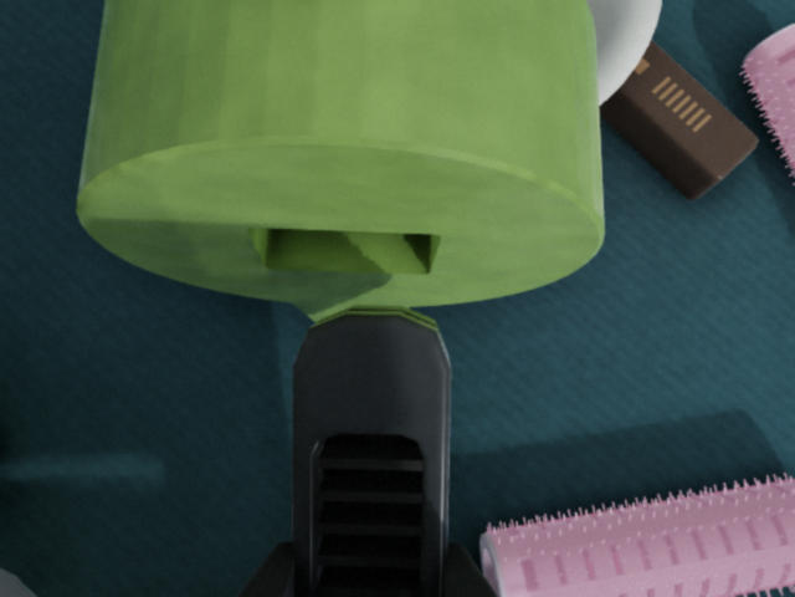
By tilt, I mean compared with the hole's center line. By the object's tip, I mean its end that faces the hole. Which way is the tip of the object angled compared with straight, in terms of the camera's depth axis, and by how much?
Toward the camera, 18°

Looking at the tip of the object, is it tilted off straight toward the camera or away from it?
Toward

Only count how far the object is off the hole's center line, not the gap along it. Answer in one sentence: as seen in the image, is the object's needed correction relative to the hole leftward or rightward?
Its needed correction is leftward.

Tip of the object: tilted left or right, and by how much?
Left by 2°

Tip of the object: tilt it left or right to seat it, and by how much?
Right by 2°

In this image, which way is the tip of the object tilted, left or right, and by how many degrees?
Left, 2 degrees

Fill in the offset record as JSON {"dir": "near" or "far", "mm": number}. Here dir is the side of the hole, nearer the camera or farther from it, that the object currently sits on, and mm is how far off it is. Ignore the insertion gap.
{"dir": "near", "mm": 4}

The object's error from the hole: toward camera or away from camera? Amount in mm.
Toward camera, 4 mm.

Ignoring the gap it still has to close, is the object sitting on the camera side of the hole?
Yes
